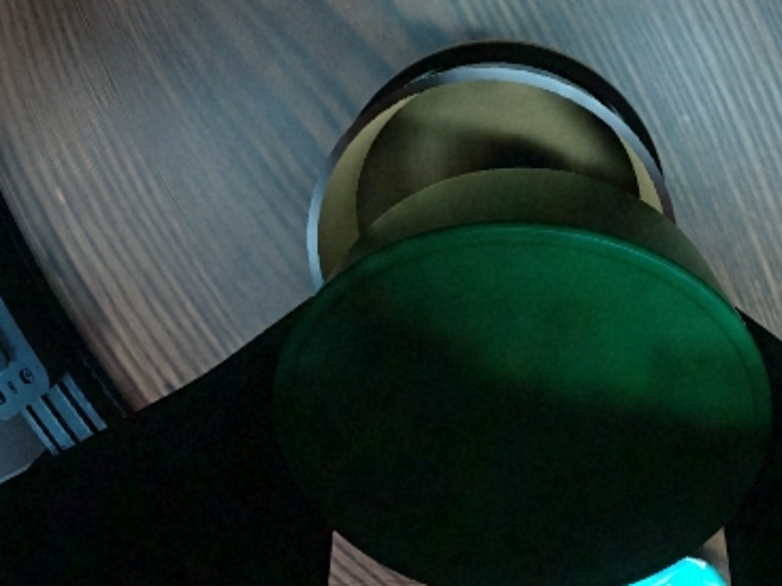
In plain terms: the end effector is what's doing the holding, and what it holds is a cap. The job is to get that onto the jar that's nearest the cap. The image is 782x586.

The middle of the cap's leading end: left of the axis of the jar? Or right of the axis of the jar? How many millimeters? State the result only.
7.0 mm right

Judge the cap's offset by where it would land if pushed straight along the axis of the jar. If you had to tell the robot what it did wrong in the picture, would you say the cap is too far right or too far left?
I'd say it's too far right.

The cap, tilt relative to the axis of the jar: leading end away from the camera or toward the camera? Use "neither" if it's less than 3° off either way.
neither

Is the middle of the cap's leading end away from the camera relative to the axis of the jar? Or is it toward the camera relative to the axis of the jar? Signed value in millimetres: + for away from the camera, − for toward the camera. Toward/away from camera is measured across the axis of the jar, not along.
17.7
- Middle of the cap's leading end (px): (524, 371)
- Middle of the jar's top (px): (488, 262)
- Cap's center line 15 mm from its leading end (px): (521, 428)
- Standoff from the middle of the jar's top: 2.5 mm
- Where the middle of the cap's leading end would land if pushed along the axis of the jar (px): (524, 363)
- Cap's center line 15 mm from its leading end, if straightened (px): (523, 427)
